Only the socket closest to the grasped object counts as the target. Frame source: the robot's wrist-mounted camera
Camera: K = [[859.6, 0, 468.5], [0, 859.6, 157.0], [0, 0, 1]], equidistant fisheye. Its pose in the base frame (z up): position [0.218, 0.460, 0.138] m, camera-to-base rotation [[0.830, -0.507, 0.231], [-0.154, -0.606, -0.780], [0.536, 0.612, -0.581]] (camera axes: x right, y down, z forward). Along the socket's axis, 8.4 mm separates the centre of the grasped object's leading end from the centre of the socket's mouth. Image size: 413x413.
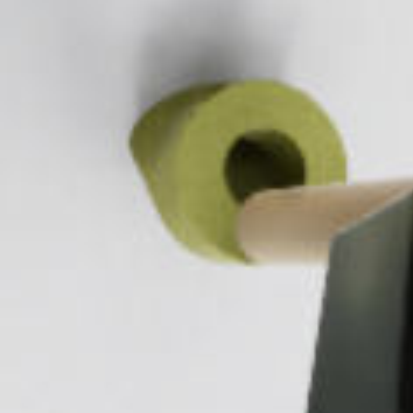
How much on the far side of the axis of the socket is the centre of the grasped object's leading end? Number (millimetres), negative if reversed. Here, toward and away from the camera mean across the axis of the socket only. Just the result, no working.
-4.4
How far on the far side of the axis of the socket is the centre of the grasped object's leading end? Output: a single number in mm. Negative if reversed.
-4.4
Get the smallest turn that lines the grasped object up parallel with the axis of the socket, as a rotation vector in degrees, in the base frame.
[-3, -2, 4]
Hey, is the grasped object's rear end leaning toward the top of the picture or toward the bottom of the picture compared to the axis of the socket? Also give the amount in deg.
1 degree down
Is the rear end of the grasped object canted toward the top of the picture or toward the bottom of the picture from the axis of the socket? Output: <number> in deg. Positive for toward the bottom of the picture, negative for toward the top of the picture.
+1
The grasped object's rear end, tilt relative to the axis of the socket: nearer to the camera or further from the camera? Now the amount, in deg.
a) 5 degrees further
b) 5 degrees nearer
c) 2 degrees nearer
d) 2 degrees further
a
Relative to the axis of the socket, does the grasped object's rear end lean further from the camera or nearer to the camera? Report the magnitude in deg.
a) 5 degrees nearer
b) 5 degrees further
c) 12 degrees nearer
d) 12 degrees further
b
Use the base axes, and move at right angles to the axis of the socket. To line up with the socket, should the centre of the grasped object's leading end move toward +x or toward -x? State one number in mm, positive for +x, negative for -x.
+7.5
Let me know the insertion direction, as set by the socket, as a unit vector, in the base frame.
[-0.34, -0.61, -0.72]
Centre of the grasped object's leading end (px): [269, 228]
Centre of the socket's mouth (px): [266, 171]
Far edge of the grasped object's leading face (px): [302, 222]
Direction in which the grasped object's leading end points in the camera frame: [-0.65, 0.09, 0.76]
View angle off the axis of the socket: 22 degrees
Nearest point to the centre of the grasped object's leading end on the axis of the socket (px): [283, 167]
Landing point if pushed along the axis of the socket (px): [252, 229]
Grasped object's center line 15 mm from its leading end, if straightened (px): [305, 225]
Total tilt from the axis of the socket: 5 degrees
